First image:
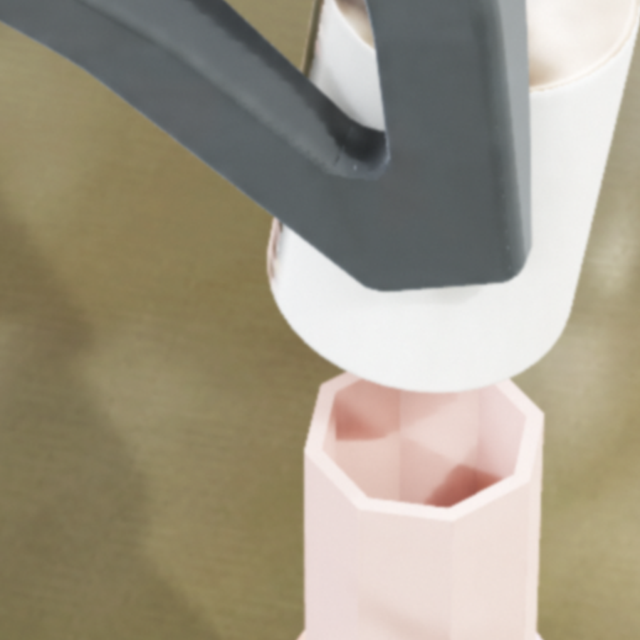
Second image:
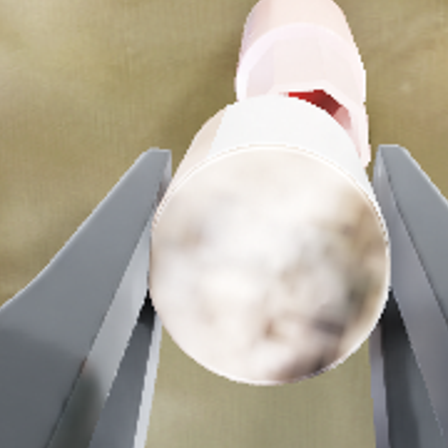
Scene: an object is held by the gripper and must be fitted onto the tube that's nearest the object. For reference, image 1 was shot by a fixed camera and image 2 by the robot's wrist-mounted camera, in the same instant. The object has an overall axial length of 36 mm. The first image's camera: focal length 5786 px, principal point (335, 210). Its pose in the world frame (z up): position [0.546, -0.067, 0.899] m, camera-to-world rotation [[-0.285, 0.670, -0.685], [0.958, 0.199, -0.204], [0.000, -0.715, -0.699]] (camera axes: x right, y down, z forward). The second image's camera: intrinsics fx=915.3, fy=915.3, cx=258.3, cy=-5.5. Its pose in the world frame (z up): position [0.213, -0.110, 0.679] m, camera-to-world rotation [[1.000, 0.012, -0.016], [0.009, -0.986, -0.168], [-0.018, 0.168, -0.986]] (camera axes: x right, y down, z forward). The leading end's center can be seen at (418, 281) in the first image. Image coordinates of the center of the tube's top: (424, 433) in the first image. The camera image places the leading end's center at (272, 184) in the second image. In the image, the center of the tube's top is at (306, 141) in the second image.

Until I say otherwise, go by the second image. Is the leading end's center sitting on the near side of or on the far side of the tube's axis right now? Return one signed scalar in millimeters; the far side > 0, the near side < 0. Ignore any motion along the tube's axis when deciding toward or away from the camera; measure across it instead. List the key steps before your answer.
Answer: The second image: leading end at (272, 184), tube at (306, 141)
The first image: leading end at (418, 281), tube at (424, 433)
Let g be the gap along the axis, d the offset away from the second image's camera, and s the offset to the right in the second image
s ≈ -5.4 mm
In the second image it looks 5.5 mm out along the axis: 0.32 g + 0.94 d + 0.05 s = 5.5
In the first image it looks 12.7 mm out along the axis: 0.69 g + 0.15 d - 0.71 s = 12.7
Solving: g = 12.4 mm, d = 1.9 mm
Answer: +1.9
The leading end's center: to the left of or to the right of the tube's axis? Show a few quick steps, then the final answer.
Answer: Leading end at (272, 184), tube at (306, 141)
Gap along the axis ≈ 12.5 mm
Pushed straight on, it lands at (272, 154)
Its miss has a component of 34.4 px left
Scale that way ≈ 6.38 px/mm
Offset = 34.4 / 6.38 = 5.4 mm
Answer: left
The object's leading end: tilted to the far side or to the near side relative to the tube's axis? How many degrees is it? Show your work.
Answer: Leading end at (272, 184)
30 mm back along its center line: (269, 248)
If it were straight, that would be at (271, 284)
The difference has a component of 34.7 px to the near side
At about 8.44 px/mm, that's 34.7 / 8.44 = 4.1 mm
Its back end leans asin(4.1 / 30) = 8° that way, so its leading end points to the far side
Answer: 8° to the far side
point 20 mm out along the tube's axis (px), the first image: (427, 266)
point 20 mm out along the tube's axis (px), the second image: (311, 190)
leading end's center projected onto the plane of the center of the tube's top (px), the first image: (417, 384)
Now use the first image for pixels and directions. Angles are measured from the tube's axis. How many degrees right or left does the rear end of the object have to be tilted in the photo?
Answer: 8° left.
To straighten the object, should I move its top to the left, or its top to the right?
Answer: Top to the left
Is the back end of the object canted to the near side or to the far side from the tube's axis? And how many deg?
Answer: 1° to the near side
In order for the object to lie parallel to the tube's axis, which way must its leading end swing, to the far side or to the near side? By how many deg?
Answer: 1° to the near side
